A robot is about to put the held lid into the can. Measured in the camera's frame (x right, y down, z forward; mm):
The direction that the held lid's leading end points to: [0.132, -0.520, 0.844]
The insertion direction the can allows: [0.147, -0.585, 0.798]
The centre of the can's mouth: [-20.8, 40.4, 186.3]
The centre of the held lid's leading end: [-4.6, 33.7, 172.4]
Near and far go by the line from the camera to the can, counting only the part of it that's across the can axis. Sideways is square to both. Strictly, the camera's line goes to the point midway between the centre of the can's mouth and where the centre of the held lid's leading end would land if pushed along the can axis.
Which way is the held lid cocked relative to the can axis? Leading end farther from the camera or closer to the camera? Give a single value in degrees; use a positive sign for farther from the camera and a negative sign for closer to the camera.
5

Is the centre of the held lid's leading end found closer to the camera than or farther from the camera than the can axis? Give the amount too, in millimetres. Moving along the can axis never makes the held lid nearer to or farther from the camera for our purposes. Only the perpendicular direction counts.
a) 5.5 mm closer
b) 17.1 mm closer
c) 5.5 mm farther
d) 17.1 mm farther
b

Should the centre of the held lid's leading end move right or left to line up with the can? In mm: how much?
13.7 mm left
